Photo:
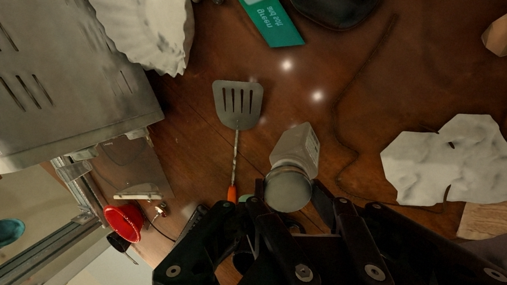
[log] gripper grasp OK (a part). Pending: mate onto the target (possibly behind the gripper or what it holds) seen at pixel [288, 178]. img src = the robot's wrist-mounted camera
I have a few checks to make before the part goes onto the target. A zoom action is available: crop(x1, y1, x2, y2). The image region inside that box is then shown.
crop(230, 130, 330, 230)
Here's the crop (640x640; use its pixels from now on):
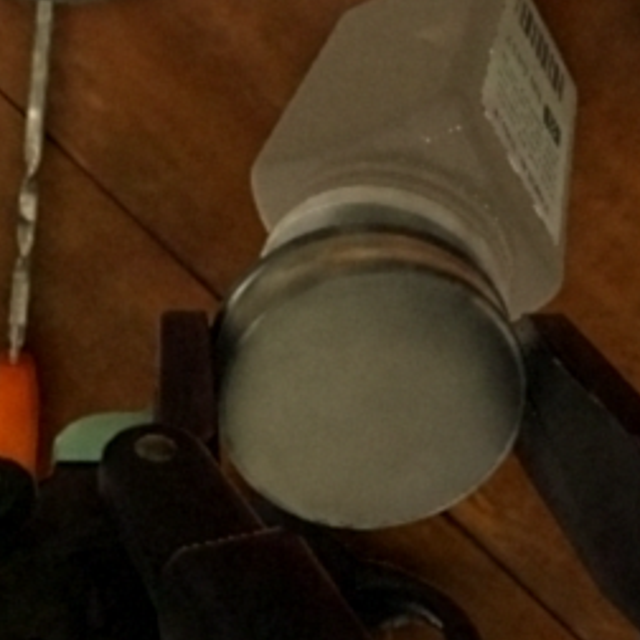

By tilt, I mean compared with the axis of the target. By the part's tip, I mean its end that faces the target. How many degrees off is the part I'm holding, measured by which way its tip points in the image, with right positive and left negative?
-19°

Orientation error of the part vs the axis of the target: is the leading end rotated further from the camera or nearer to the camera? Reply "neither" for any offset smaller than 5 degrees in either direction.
further

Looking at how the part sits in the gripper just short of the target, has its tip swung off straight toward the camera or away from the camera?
Its tip has swung 10° away from the camera.

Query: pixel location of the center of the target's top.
(375, 311)

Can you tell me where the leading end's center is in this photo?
(358, 357)

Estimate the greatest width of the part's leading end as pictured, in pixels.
308 px

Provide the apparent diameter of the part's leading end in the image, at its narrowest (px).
262 px

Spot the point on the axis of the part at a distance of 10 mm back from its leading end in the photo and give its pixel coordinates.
(370, 398)

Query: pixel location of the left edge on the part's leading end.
(208, 330)

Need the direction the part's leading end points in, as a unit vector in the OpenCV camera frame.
[0.01, -0.32, 0.95]

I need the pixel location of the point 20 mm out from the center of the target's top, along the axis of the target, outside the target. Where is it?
(349, 395)

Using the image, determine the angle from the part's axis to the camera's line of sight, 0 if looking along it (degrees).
34 degrees

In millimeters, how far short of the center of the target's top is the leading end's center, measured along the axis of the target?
11.6 mm

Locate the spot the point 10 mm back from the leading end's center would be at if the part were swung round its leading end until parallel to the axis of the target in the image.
(344, 402)

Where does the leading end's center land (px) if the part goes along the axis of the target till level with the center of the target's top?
(372, 311)
